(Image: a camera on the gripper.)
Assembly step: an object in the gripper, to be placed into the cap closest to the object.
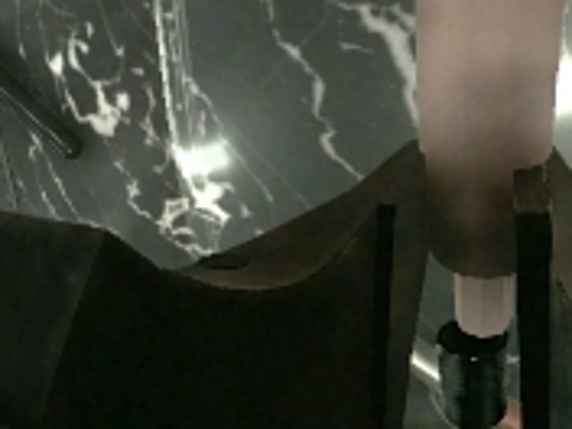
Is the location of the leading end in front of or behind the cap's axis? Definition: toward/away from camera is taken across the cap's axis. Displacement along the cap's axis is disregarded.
in front
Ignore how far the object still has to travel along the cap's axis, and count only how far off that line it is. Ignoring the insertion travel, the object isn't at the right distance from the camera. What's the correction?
Move it farther from the camera.
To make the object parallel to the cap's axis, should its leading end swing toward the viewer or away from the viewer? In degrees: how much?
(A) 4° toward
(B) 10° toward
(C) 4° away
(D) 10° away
B
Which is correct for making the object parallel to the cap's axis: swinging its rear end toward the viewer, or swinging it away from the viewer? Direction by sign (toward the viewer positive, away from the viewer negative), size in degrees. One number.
-10
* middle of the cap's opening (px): [472, 336]
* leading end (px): [483, 317]
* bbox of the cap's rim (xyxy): [442, 318, 502, 354]
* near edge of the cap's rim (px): [472, 354]
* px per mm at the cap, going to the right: 4.2
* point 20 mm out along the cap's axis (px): [472, 267]
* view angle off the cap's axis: 53°
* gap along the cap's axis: 8.0 mm
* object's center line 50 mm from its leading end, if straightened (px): [485, 116]
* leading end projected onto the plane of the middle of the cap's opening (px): [483, 344]
